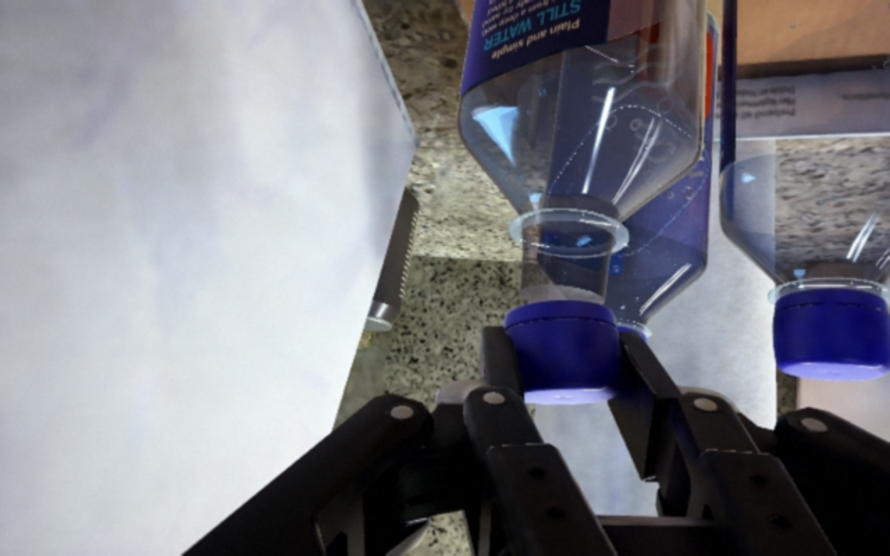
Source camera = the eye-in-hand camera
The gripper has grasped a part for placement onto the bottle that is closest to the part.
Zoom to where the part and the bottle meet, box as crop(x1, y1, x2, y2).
crop(460, 250, 660, 450)
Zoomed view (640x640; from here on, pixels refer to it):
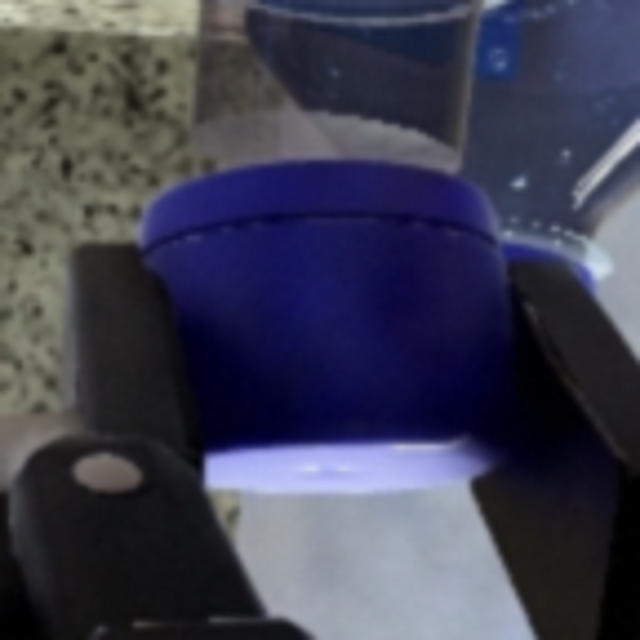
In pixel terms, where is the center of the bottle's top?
[323, 153]
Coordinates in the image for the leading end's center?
[313, 209]
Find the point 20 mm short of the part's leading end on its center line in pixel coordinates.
[325, 448]
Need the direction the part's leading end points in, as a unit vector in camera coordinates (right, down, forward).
[0.01, -0.94, 0.33]
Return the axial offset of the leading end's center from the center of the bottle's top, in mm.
5.3 mm
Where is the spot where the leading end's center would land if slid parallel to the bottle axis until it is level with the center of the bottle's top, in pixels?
[319, 148]
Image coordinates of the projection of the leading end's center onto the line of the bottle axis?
[317, 214]
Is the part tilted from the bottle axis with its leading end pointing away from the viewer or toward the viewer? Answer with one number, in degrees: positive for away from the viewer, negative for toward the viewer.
1.3
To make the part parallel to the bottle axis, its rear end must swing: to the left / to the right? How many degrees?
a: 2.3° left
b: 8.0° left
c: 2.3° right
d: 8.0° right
b
